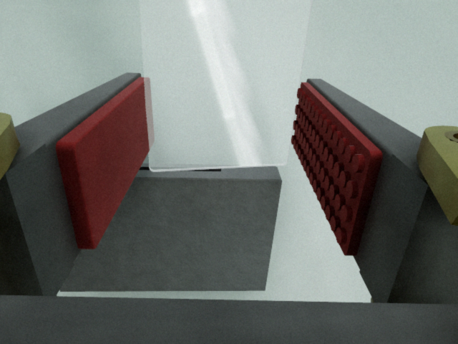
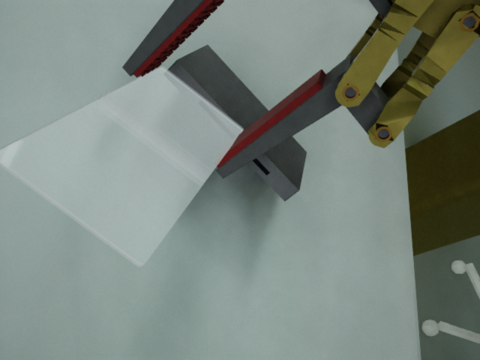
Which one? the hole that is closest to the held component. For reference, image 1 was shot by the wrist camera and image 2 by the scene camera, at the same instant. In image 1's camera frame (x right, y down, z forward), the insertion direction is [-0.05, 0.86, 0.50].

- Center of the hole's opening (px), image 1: (152, 168)
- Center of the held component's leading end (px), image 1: (221, 167)
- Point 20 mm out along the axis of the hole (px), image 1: (147, 114)
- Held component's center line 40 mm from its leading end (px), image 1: (228, 42)
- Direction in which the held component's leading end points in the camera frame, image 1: [-0.06, 0.89, 0.45]
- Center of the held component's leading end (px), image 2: (202, 98)
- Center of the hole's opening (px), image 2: (234, 138)
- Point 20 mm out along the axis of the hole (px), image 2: (225, 152)
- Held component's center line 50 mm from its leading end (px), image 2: (160, 133)
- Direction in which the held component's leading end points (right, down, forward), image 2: [0.24, -0.42, 0.88]
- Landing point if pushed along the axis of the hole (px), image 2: (204, 97)
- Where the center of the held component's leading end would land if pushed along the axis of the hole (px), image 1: (221, 174)
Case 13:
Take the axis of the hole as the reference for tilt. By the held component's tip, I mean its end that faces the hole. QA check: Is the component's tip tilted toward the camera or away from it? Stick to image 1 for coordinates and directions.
The tip is tilted 3° toward the camera.
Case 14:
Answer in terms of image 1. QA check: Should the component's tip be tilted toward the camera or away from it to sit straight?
The tip should be tilted 3° away from the camera.
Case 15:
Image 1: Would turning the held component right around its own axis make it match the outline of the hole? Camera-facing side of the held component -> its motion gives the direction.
No
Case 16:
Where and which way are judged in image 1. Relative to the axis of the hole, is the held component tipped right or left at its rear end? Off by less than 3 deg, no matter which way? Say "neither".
neither
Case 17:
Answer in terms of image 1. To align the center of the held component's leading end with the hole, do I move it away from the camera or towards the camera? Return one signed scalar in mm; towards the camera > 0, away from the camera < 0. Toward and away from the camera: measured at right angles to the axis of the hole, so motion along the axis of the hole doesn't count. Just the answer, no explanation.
-5.2
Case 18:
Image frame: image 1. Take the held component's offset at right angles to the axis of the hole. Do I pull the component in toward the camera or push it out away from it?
Push it out away from the camera, 5.2 mm.
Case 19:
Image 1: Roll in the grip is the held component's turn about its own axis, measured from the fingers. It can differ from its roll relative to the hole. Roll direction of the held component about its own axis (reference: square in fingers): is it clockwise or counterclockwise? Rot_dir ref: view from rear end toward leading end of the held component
Counterclockwise
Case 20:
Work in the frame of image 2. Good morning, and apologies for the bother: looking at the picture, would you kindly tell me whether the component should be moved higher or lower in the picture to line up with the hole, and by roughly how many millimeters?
Lower, by 19.6 mm
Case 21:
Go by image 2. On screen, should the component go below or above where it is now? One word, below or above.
below
